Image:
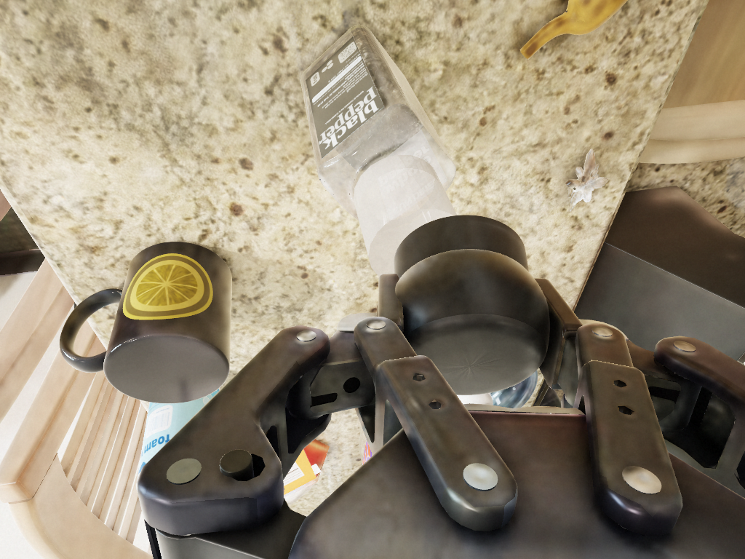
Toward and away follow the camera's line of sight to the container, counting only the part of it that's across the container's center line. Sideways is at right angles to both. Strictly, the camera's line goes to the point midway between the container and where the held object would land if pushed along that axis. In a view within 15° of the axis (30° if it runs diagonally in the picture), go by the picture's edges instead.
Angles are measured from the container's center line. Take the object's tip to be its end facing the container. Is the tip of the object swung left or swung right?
It's swung right.
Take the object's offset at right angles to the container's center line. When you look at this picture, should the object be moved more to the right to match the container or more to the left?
left
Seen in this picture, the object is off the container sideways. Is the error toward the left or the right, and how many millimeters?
Toward the right, 13 mm
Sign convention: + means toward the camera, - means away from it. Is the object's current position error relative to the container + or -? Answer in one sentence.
The error is +.
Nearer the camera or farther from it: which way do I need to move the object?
Farther from it.
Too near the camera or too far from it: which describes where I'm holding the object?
Too near the camera.
